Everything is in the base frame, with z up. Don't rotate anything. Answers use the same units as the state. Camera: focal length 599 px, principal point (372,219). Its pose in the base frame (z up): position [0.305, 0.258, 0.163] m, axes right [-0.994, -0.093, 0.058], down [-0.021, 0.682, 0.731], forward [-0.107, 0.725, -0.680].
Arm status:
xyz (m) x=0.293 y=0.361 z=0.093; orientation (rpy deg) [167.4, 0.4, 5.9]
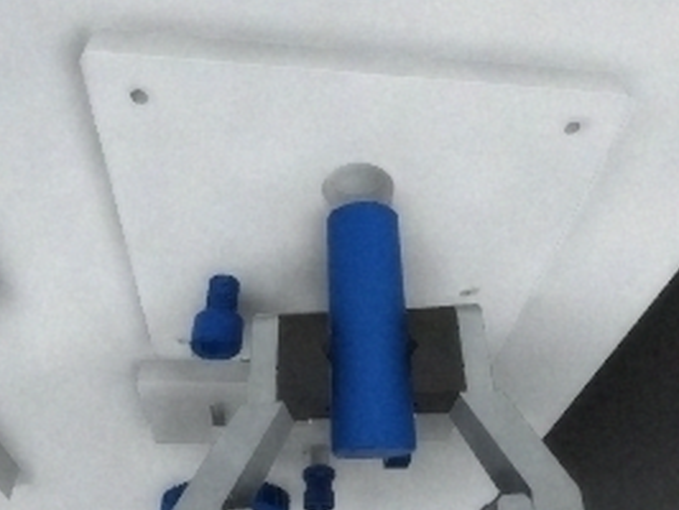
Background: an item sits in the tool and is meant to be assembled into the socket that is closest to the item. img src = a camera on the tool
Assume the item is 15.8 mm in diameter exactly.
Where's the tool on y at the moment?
0.361

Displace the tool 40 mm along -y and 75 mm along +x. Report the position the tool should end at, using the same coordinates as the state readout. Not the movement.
x=0.368 y=0.321 z=0.093

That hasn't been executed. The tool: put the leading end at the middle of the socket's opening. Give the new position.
x=0.293 y=0.362 z=0.083
